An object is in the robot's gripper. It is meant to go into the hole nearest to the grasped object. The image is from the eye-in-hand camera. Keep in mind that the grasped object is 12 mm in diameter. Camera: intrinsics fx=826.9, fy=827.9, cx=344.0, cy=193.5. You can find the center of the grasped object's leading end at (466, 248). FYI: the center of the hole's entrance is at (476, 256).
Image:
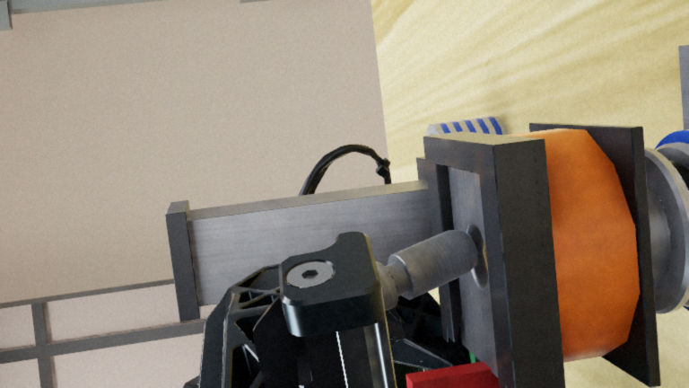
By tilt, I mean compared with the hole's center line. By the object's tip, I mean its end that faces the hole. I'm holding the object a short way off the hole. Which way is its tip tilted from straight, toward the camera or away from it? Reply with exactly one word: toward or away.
away

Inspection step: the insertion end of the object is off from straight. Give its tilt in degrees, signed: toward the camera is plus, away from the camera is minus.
-14°

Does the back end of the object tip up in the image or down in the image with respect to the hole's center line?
Down

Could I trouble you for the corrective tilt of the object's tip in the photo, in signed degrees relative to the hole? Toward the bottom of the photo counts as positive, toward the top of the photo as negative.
+14°

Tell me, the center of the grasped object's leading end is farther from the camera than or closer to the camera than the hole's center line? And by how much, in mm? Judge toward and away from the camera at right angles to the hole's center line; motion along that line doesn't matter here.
Farther, 0.3 mm

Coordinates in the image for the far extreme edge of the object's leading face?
(456, 250)

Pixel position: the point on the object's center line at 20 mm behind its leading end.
(401, 276)

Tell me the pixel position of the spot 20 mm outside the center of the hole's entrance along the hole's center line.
(400, 267)

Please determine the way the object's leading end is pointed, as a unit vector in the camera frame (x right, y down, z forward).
[0.86, -0.33, 0.39]

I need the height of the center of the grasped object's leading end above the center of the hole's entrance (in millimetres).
2.3 mm

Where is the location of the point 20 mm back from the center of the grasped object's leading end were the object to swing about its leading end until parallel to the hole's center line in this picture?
(390, 259)

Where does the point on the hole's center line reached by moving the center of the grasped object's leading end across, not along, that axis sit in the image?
(468, 257)

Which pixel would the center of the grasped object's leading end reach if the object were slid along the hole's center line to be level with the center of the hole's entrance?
(474, 246)
